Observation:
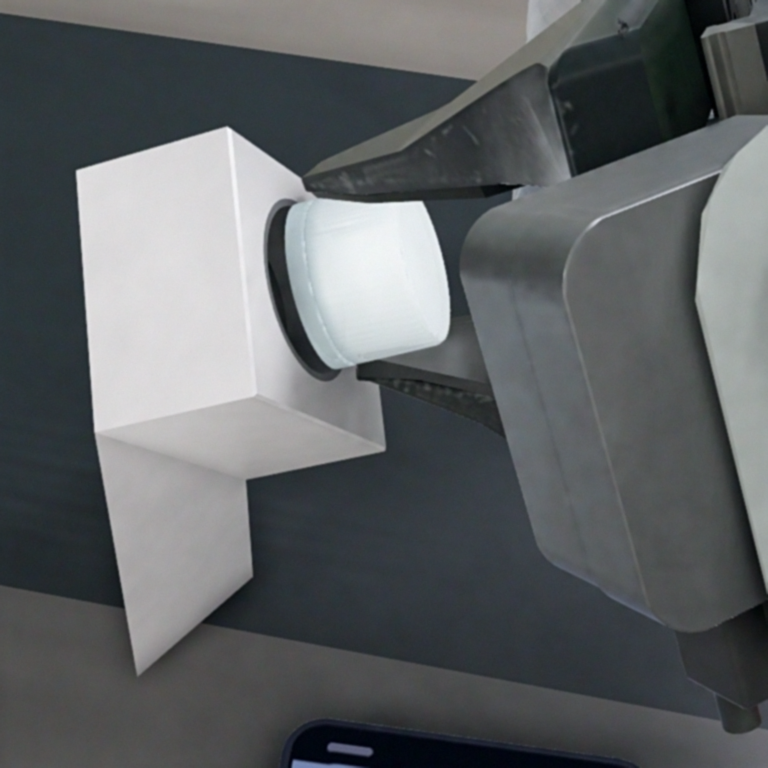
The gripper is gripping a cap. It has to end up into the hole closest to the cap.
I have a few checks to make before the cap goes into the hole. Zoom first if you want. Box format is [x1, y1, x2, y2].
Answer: [210, 110, 540, 440]
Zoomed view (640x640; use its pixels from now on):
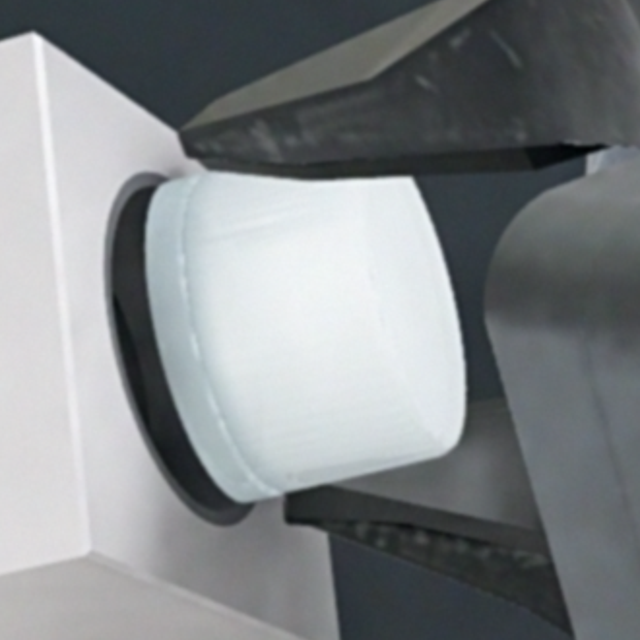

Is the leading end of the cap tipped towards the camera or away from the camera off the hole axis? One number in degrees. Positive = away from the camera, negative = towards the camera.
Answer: -4.9

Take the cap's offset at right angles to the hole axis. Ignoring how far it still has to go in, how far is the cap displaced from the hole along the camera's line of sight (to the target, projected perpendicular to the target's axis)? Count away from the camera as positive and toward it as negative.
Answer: -2 mm
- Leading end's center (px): (210, 342)
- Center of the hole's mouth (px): (189, 349)
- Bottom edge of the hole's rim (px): (231, 515)
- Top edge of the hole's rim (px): (148, 181)
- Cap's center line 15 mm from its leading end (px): (358, 306)
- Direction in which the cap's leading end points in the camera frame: [-0.94, 0.21, 0.27]
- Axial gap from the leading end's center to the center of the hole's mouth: 3 mm
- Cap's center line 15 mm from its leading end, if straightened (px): (354, 306)
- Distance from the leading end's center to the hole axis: 2 mm
